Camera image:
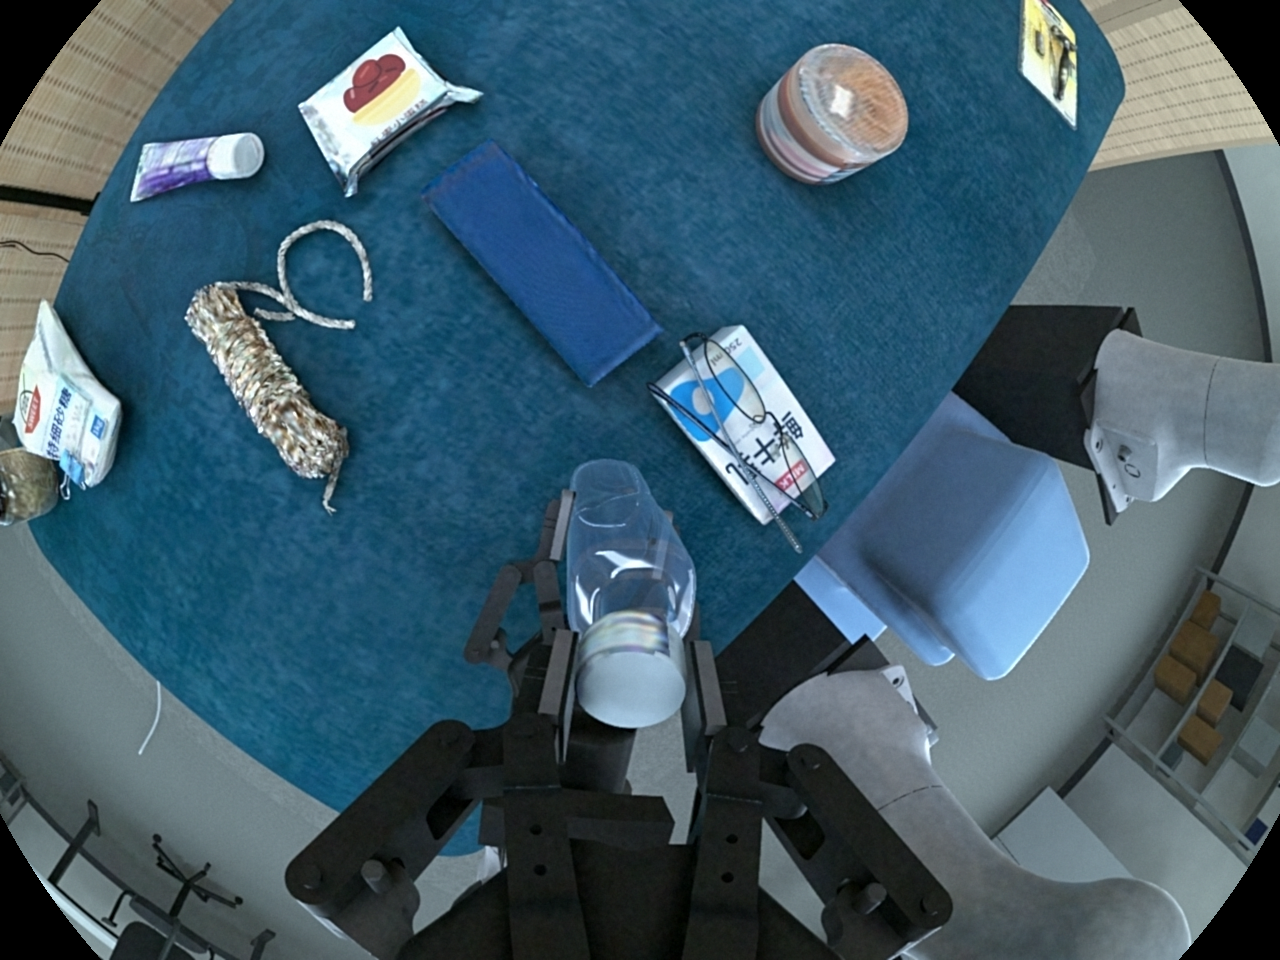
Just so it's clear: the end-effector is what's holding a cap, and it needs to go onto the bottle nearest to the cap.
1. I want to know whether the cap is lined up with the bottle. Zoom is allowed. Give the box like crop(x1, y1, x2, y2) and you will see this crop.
crop(560, 570, 720, 730)
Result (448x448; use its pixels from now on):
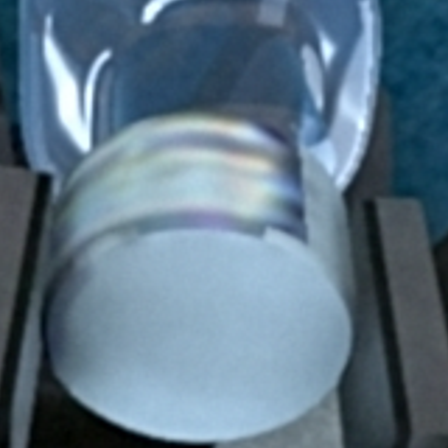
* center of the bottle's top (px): (230, 200)
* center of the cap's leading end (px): (200, 231)
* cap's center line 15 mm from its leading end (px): (199, 323)
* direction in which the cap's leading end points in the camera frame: [-0.01, -0.37, 0.93]
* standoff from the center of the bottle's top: 5.6 mm
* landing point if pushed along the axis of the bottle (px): (194, 204)
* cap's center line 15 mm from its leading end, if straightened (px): (216, 310)
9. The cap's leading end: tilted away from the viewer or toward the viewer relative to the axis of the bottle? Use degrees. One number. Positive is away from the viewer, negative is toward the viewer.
-5
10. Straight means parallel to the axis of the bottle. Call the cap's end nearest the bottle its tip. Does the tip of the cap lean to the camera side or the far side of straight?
It leans to the camera side, by 5°.
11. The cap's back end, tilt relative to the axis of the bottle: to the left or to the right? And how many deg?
left, 8 degrees
